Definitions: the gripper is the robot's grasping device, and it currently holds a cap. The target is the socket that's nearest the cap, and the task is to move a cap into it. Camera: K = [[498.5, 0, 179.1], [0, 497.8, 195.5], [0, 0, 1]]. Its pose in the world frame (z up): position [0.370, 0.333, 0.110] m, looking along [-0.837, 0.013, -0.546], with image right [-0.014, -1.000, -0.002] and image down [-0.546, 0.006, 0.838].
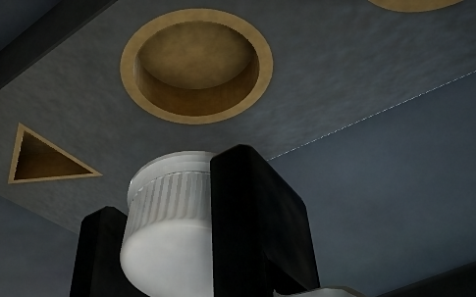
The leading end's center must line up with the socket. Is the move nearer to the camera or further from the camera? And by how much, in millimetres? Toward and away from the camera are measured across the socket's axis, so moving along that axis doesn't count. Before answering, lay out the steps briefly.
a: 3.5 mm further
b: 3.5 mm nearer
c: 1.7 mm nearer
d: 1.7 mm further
Leading end at (198, 201), socket at (196, 73)
Gap along the axis ≈ 37.1 mm
Pushed straight in, it lands at (195, 68)
Its miss has a component of 5.3 px nearer to the camera
Scale that way ≈ 3.2 px/mm
Offset = 5.3 / 3.2 = 1.7 mm
Final answer: d
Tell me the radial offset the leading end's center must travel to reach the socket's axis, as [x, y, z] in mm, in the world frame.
[-1.6, -0.3, 0.0]
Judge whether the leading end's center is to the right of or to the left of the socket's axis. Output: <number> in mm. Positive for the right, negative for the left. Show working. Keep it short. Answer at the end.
Leading end at (198, 201), socket at (196, 73)
Gap along the axis ≈ 37.1 mm
Pushed straight in, it lands at (195, 68)
Its miss has a component of 0.9 px to the left
Scale that way ≈ 4.24 px/mm
Offset = 0.9 / 4.24 = 0.2 mm
Final answer: -0.2
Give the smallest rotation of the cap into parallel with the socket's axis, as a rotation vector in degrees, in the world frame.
[5, -10, 0]
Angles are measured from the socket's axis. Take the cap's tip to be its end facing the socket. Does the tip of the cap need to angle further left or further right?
Further left
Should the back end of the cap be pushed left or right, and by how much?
Right, 5°
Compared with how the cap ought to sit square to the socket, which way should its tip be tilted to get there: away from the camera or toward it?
Toward it
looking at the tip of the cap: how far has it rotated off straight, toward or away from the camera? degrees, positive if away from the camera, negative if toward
+10°
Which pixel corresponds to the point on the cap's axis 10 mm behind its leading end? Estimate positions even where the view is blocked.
(194, 242)
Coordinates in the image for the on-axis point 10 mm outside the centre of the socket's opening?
(197, 104)
